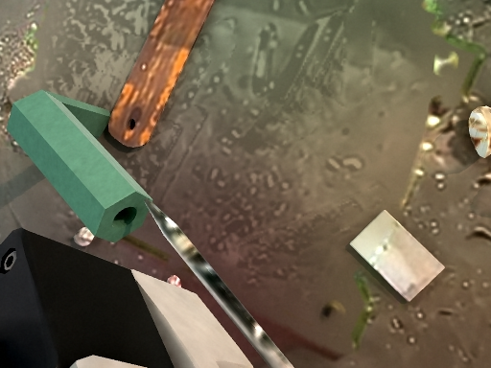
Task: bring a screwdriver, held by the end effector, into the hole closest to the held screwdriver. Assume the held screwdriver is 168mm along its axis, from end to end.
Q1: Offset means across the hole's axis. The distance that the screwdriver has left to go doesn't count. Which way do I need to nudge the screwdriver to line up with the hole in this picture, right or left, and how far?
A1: Left, 9 mm
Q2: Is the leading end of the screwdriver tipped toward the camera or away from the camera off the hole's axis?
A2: Toward
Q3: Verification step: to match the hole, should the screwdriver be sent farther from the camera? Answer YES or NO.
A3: YES
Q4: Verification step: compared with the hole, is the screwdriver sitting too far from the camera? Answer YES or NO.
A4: NO
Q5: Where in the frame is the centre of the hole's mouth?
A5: (124, 217)
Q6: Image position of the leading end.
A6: (145, 199)
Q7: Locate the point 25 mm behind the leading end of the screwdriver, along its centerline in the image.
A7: (191, 256)
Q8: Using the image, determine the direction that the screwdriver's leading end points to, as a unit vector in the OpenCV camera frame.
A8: [-0.63, -0.69, 0.36]
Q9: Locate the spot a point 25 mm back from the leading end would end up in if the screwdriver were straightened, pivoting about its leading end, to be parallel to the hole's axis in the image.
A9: (192, 250)
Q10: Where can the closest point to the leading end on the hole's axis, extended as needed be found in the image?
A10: (129, 223)
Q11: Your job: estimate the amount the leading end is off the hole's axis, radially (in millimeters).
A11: 10
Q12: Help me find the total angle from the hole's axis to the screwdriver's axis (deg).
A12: 7
